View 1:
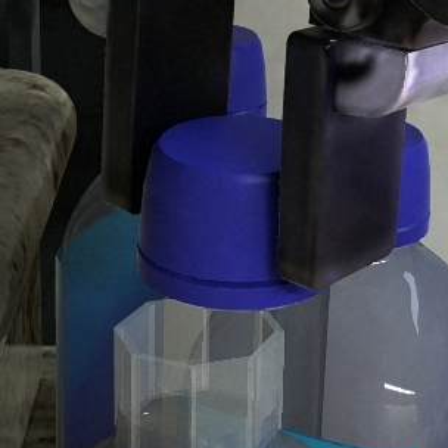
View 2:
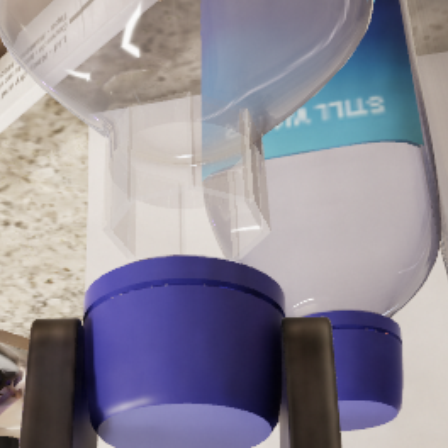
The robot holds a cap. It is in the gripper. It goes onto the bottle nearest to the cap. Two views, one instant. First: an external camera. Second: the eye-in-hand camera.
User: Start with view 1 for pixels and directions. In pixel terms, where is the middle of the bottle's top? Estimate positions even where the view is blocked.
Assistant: (199, 329)
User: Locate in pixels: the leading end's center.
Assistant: (238, 269)
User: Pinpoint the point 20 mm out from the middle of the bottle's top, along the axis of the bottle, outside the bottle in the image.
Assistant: (201, 210)
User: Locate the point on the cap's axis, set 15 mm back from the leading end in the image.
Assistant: (241, 182)
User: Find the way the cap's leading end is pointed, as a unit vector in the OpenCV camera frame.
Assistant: [-0.08, 0.94, 0.34]
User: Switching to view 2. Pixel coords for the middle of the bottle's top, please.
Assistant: (187, 231)
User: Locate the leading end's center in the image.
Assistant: (184, 299)
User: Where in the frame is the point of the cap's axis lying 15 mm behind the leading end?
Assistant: (184, 390)
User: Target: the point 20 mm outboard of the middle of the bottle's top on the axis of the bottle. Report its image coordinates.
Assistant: (190, 352)
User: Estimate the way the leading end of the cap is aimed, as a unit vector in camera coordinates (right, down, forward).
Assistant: [-0.01, -0.84, 0.54]
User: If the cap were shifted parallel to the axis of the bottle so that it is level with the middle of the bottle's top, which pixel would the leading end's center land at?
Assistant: (183, 254)
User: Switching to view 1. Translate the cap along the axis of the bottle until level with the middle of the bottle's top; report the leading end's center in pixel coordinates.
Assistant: (237, 315)
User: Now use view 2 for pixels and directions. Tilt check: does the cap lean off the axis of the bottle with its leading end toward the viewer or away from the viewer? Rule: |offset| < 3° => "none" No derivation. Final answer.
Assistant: none
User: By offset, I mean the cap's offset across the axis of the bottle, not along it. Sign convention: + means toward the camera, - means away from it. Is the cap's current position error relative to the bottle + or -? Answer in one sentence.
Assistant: The error is -.
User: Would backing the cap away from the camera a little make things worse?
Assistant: Yes
